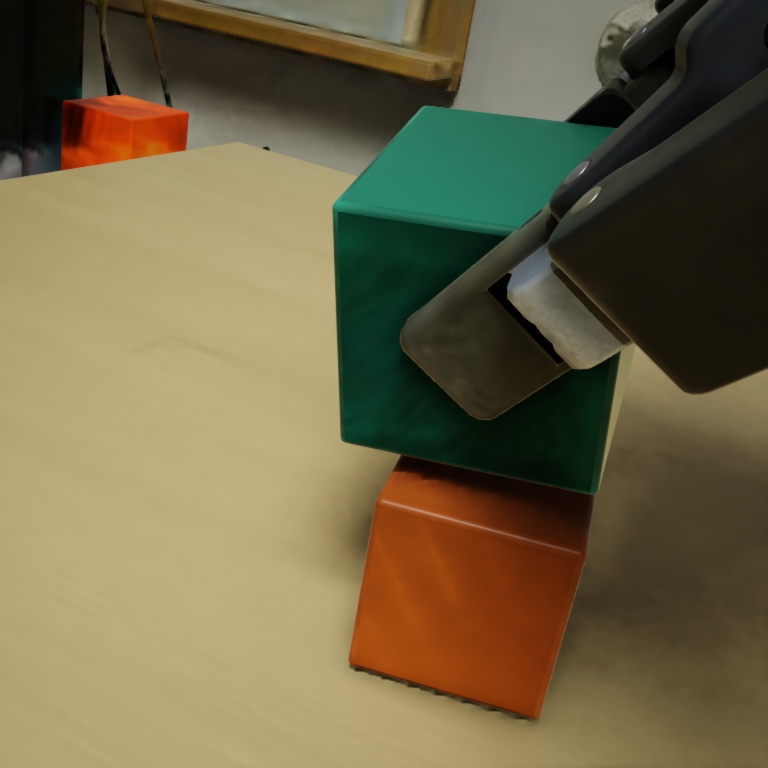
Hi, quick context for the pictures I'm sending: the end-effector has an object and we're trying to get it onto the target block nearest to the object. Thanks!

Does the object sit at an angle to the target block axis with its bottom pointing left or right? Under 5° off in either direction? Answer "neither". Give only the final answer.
Right
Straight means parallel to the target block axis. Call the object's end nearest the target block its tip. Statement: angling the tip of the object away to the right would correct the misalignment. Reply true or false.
false
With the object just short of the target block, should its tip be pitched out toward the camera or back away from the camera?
Out toward the camera
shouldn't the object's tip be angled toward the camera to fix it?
yes
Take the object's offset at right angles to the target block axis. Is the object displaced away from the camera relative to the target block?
Yes
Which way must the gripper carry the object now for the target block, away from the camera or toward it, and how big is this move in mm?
Toward the camera, 13.6 mm.
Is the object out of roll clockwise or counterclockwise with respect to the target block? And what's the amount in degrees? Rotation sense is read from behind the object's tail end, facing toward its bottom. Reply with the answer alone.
3° clockwise
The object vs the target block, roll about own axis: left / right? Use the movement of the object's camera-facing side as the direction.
Left
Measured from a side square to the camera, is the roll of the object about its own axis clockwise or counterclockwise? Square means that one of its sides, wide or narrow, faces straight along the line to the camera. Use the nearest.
Clockwise
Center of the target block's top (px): (496,476)
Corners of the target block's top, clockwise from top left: (421,411), (602,458), (588,557), (373,498)
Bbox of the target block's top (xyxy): [373, 411, 602, 557]
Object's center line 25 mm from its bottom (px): (504,289)
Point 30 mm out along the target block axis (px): (529,336)
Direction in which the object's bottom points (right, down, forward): [0.00, 0.82, 0.57]
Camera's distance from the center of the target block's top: 19.9 cm
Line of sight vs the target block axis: 62°
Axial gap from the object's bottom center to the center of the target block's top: 10.6 mm
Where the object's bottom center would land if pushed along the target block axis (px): (485,442)
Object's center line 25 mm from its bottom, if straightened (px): (521,281)
